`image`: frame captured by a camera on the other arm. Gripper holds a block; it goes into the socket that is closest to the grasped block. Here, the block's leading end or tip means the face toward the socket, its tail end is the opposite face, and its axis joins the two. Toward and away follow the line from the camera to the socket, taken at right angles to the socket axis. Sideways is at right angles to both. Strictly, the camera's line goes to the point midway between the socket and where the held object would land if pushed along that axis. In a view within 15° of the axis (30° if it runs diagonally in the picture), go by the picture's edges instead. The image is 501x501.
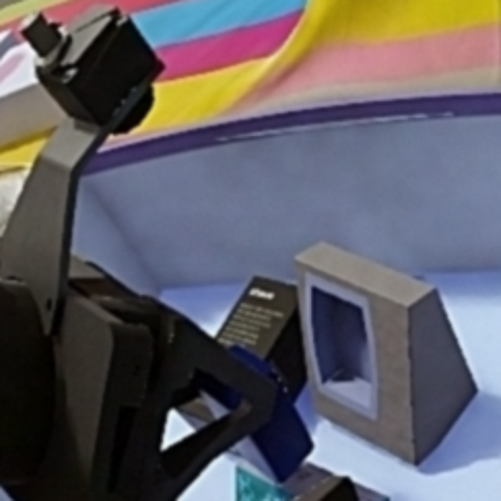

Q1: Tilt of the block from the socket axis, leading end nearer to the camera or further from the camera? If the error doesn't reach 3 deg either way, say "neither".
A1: Nearer
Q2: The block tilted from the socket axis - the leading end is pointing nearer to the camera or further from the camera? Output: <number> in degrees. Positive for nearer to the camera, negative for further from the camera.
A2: 14
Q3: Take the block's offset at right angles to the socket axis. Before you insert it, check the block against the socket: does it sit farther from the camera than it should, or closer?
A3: Closer
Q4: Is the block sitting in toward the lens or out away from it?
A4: in
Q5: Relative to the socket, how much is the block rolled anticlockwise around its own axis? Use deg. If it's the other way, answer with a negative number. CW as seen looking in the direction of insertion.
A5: 2
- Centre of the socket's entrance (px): (340, 348)
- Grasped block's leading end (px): (276, 395)
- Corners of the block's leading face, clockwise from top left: (232, 340), (277, 369), (320, 447), (276, 418)
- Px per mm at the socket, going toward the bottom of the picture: 2.3
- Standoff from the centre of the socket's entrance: 4.19 cm
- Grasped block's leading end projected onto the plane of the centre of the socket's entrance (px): (344, 346)
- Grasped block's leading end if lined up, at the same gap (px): (273, 398)
